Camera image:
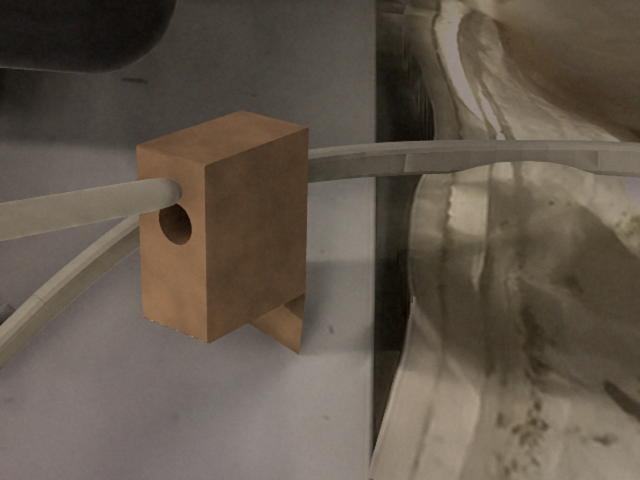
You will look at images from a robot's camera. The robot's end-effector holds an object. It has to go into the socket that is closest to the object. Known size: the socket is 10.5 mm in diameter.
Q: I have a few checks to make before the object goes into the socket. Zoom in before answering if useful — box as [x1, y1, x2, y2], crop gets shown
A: [80, 90, 250, 260]
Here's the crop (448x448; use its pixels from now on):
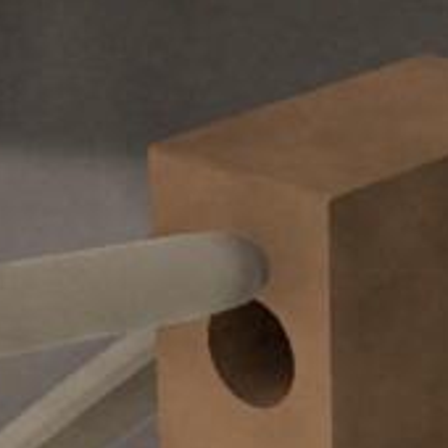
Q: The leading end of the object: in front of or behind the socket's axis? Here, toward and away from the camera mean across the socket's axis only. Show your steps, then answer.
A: Leading end at (254, 264), socket at (250, 351)
Gap along the axis ≈ 0.7 mm
Pushed straight in, it lands at (260, 262)
Its miss has a component of 42.7 px toward the viewer
Scale that way ≈ 7.72 px/mm
Offset = 42.7 / 7.72 = 5.5 mm
Final answer: In front
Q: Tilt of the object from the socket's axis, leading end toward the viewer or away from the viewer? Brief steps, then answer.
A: If it were straight, the object would be seen about 48° from end-on
It's seen about 41° from end-on
Its back end leans 48 - 41 = 7° toward the viewer, so its leading end points away from the viewer
Final answer: Away
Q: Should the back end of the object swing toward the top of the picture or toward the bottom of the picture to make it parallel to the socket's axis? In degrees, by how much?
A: Down, 7°
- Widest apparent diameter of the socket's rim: 118 px
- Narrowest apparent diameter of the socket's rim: 80 px
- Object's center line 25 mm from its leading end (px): (52, 300)
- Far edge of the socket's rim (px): (213, 366)
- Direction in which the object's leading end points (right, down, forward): [0.55, -0.15, 0.82]
